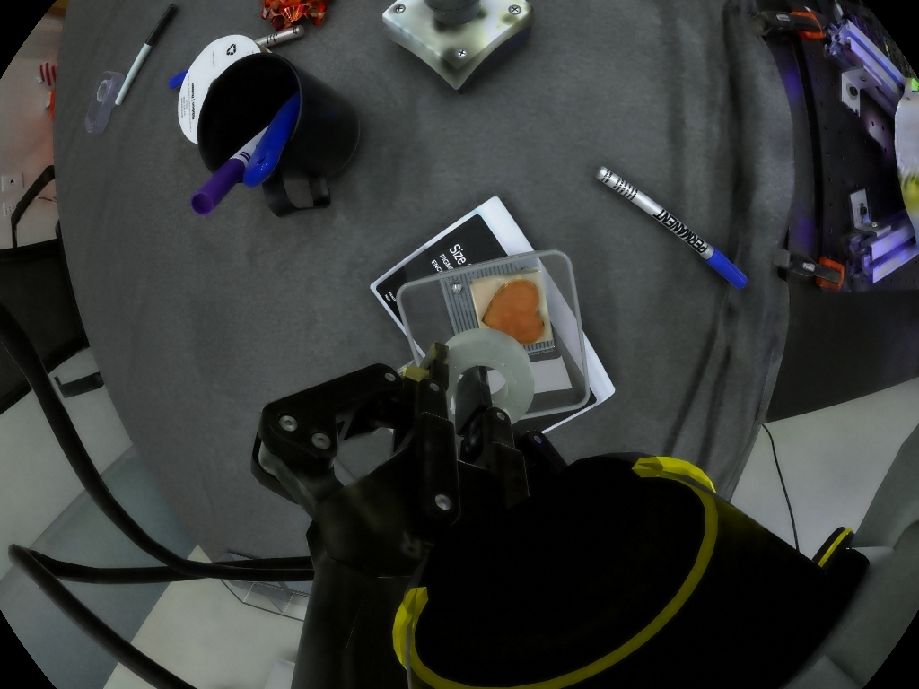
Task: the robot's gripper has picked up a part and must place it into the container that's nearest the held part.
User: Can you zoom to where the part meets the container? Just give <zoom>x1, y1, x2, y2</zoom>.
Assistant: <zoom>310, 210, 640, 540</zoom>
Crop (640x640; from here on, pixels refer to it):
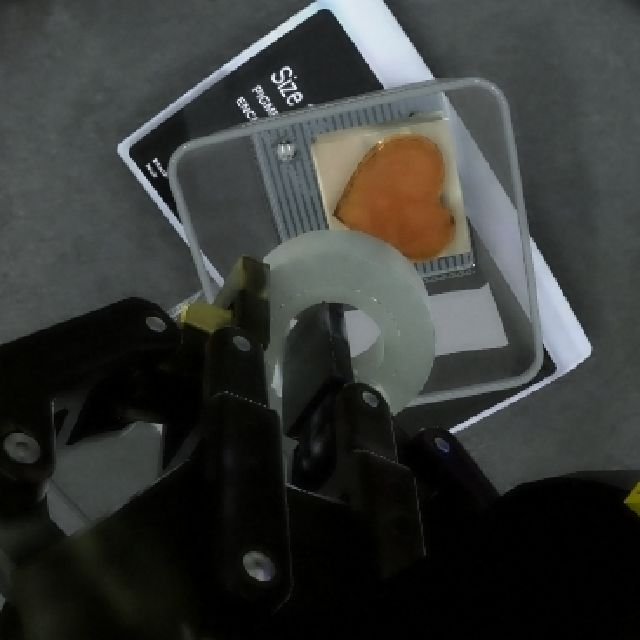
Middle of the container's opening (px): [365, 272]
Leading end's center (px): [336, 317]
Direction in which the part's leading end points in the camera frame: [0.10, -0.37, 0.92]
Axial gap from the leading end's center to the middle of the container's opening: 0.0116 m
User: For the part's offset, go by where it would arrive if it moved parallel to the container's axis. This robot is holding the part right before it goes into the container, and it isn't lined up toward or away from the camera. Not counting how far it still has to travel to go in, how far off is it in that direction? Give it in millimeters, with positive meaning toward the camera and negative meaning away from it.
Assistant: -9.7 mm
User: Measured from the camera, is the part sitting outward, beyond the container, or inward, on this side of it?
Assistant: Outward
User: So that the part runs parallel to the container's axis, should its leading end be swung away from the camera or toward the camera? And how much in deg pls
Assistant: Toward, 1°
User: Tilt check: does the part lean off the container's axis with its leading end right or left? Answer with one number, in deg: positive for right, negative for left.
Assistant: 0
